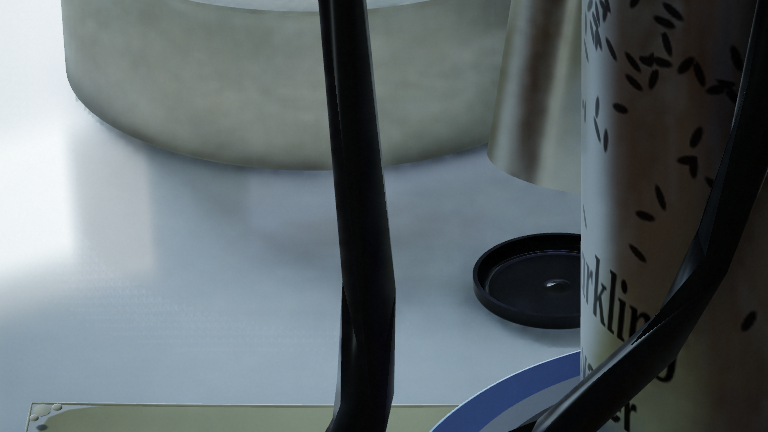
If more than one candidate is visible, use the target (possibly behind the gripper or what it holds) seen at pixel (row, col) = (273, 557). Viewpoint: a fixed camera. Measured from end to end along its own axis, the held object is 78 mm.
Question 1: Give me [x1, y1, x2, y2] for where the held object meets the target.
[340, 10, 700, 370]
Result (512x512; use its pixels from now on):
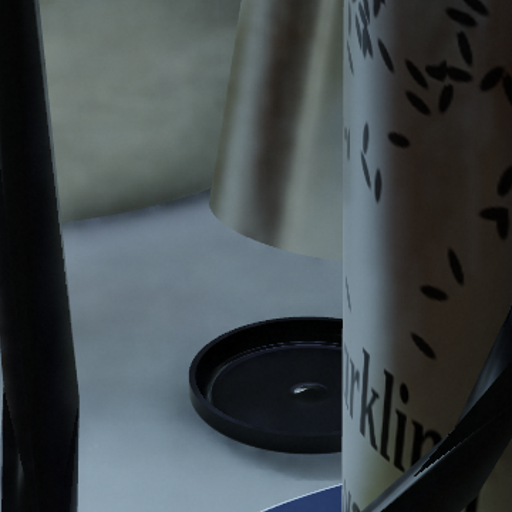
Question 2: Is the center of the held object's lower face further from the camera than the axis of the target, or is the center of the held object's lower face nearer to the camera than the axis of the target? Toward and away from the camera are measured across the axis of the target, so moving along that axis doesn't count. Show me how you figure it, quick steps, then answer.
Lower end at [326, 219], target at [309, 374]
Gap along the axis ≈ 22.6 mm
Pushed straight on, it lands at [325, 367]
Its miss has a component of 7.0 px further from the camera
Scale that way ≈ 3.61 px/mm
Offset = 7.0 / 3.61 = 1.9 mm
Answer: Further
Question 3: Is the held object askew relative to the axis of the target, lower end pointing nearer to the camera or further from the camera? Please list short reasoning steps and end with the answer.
Lower end at [326, 219]
10 mm back along its center line: [338, 149]
If it were straight, that would be at [326, 152]
The difference has a component of 4.9 px further from the camera
At about 3.36 px/mm, that's 4.9 / 3.36 = 1.5 mm
Its back end leans asin(1.5 / 10) = 9° that way, so its lower end points nearer to the camera
Answer: Nearer
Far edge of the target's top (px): [309, 316]
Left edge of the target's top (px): [187, 374]
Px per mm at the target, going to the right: 7.4
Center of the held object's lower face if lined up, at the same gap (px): [309, 226]
